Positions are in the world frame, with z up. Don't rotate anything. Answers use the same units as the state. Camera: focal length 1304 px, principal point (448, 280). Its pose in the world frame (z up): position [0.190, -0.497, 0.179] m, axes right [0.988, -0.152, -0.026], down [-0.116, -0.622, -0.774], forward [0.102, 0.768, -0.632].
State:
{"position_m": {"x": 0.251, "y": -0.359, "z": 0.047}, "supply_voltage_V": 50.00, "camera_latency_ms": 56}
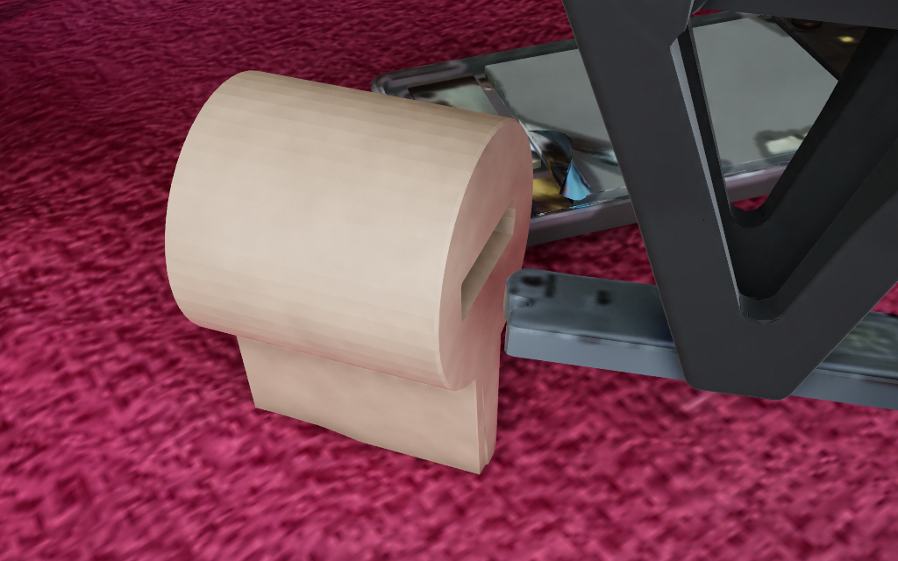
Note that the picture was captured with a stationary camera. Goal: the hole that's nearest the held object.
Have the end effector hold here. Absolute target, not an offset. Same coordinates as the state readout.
{"x": 0.251, "y": -0.359, "z": 0.047}
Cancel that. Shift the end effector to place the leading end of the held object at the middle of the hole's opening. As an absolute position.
{"x": 0.252, "y": -0.343, "z": 0.044}
